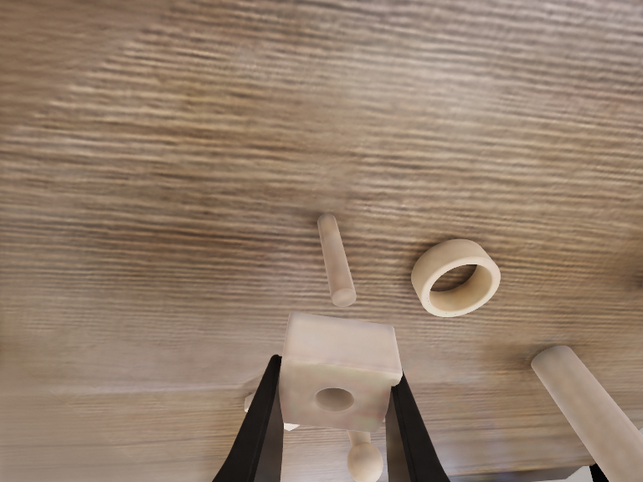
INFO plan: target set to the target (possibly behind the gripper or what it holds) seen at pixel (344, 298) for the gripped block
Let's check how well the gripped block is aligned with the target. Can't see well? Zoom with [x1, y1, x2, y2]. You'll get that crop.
[270, 240, 470, 440]
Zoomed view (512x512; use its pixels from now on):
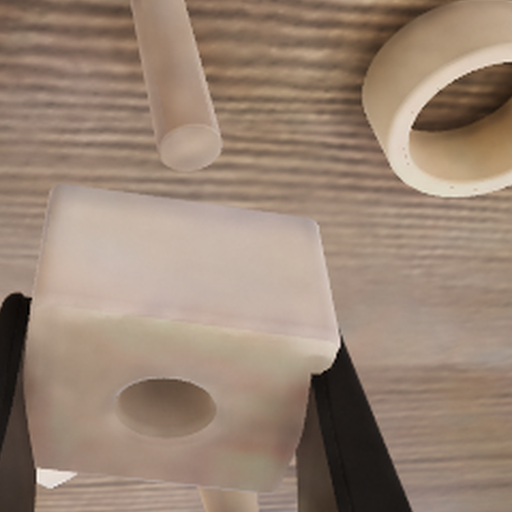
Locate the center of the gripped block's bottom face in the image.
(166, 284)
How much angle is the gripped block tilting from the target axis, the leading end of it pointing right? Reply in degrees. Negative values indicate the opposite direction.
8
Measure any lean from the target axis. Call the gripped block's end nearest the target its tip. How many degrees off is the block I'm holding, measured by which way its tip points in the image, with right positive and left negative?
8°
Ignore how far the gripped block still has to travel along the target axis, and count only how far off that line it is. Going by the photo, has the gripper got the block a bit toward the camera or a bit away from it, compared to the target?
A bit away from the camera, 3 mm.
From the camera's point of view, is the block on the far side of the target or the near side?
The far side
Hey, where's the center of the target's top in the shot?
(191, 150)
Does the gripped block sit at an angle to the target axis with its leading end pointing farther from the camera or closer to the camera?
Farther
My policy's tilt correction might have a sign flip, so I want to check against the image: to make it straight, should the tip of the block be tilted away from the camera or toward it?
The tip should be tilted toward the camera.
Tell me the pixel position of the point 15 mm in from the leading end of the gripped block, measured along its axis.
(166, 404)
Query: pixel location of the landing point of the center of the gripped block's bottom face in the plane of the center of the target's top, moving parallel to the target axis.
(148, 172)
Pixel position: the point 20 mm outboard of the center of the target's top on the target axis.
(219, 275)
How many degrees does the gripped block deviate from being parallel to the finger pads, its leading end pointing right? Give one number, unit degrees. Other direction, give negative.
-1
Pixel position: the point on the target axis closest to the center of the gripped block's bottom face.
(216, 260)
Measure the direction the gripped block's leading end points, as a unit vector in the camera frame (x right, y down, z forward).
[0.04, -0.54, 0.84]
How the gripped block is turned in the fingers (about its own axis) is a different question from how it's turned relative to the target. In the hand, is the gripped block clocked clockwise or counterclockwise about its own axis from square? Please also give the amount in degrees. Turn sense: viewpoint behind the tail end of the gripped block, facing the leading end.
Clockwise, 10°
